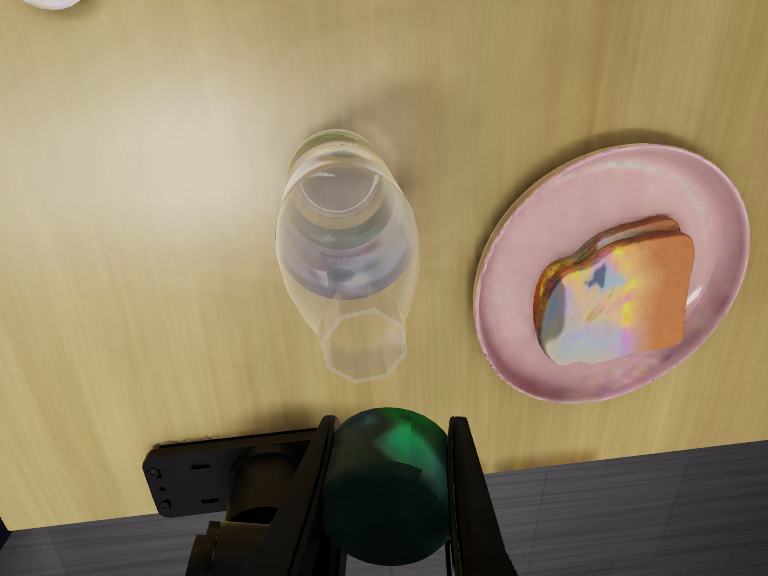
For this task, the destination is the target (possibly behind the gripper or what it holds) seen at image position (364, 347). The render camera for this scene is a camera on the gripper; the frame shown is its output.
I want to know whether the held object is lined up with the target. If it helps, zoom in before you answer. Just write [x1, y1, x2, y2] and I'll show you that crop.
[270, 240, 570, 540]
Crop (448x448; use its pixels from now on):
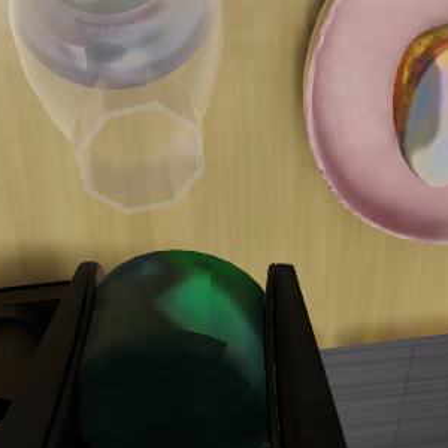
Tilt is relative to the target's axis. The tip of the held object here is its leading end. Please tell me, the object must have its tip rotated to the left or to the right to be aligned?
To the left.
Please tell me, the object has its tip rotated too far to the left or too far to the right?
Too far to the right.
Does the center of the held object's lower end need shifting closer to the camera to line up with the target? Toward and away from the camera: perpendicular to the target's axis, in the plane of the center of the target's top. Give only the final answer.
Yes
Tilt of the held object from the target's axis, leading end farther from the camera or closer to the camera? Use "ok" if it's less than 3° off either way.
Farther
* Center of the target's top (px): x=141, y=160
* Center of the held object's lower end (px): x=180, y=328
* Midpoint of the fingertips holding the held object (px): x=181, y=287
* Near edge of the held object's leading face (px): x=168, y=249
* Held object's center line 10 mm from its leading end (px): x=176, y=374
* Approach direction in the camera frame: [-0.12, -0.43, 0.89]
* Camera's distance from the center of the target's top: 13.7 cm
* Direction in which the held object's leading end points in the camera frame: [0.07, -0.39, 0.92]
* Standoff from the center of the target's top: 0.0255 m
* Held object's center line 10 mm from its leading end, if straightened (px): x=189, y=376
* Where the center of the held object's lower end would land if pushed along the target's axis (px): x=163, y=232
